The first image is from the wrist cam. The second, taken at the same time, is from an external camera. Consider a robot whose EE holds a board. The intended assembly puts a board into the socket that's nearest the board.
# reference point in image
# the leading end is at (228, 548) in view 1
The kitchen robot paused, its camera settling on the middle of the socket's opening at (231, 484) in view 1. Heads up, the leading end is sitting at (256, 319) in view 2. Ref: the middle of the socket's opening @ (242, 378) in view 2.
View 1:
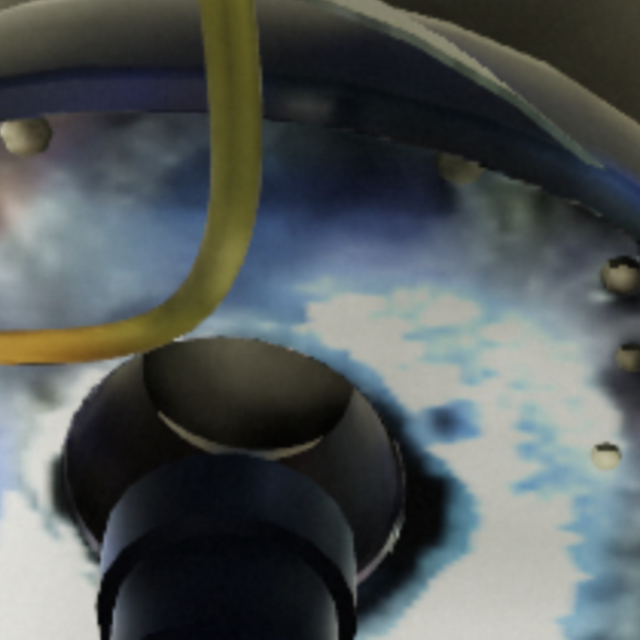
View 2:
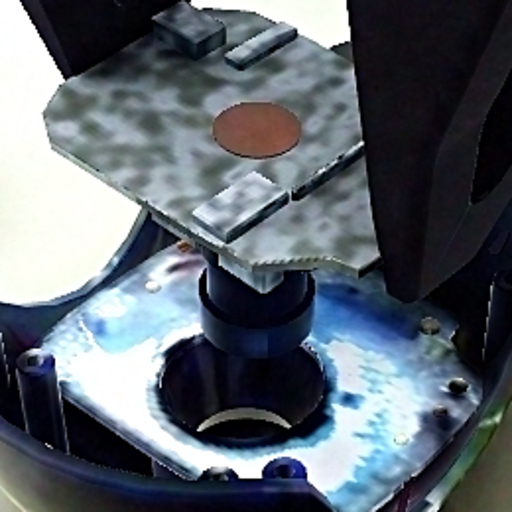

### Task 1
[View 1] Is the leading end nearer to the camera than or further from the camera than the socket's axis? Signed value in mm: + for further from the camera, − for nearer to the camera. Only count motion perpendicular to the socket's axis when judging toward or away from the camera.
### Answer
-2.6
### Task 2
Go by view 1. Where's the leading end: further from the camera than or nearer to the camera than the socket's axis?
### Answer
nearer
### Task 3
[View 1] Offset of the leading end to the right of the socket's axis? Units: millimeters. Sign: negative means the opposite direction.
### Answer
+0.4
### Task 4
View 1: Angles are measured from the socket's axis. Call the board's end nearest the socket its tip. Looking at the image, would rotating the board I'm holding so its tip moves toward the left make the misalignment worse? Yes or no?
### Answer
Yes
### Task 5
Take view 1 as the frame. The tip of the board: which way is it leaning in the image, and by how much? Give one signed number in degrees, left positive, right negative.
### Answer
4°
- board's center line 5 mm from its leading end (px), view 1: (226, 602)
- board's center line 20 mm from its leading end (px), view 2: (257, 211)
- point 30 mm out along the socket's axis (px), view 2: (237, 212)
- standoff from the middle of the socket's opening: 10.1 mm
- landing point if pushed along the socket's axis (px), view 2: (257, 371)
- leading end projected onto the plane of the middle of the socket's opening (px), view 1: (241, 454)
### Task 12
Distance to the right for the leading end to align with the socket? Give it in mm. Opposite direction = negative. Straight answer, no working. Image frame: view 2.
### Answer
-2.2
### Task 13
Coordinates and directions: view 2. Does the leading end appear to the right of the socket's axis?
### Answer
yes
